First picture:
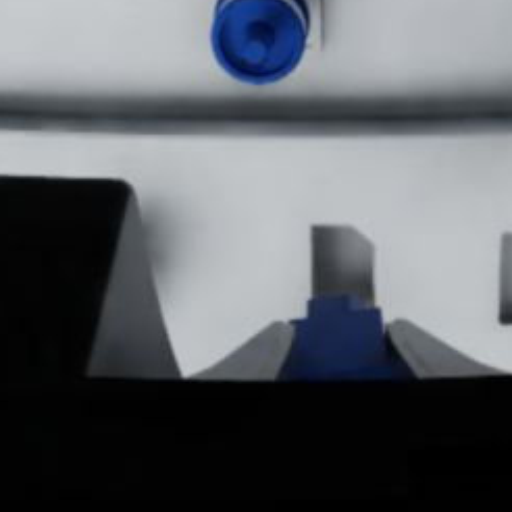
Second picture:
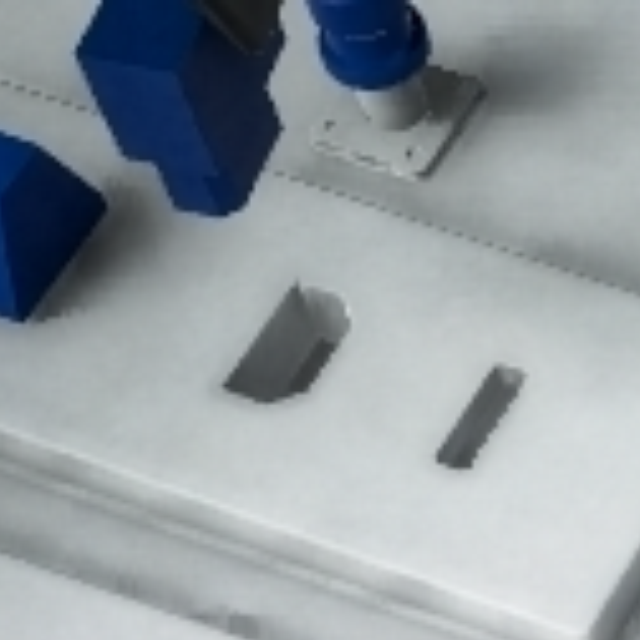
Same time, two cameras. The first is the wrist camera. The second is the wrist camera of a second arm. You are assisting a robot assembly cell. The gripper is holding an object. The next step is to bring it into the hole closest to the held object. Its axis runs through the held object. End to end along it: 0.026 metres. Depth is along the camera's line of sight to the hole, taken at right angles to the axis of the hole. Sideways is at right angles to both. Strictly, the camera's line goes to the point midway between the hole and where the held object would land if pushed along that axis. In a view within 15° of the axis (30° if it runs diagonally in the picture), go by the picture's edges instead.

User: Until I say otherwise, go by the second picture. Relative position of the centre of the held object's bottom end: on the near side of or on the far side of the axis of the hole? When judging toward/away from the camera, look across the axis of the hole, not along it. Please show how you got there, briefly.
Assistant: The second picture: leading end at (232, 161), hole at (293, 345)
The first picture: leading end at (345, 347), hole at (343, 278)
Let g be the gap along the axis, d the offset away from the second picture's camera, and s the offset to the right in the second picture
s ≈ 1.6 mm
In the second picture it looks 21.5 mm out along the axis: 0.68 g + 0.73 d = 21.5
In the first picture it looks 9.8 mm out along the axis: 0.4 g - 0.64 d - 0.65 s = 9.8
Solving: g = 29.8 mm, d = 1.7 mm
Answer: Far side

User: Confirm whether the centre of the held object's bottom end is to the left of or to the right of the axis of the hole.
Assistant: Right

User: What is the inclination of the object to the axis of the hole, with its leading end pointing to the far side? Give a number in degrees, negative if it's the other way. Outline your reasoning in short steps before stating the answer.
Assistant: If it were straight, the object would be seen about 46° from end-on
It's seen about 45° from end-on
Its back end leans 46 - 45 = 1° to the near side, so its leading end points to the far side
Answer: 1

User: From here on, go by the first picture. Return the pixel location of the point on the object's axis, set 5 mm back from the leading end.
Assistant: (346, 364)

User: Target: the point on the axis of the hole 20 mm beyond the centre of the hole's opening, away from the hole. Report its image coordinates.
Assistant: (345, 332)

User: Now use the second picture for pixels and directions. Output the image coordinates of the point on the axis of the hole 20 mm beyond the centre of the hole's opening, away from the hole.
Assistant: (247, 234)

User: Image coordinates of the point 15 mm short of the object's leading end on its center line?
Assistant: (192, 67)

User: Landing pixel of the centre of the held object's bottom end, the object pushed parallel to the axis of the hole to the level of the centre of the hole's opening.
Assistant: (302, 330)

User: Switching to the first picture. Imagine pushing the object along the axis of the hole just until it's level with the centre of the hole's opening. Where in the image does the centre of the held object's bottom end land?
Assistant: (342, 264)
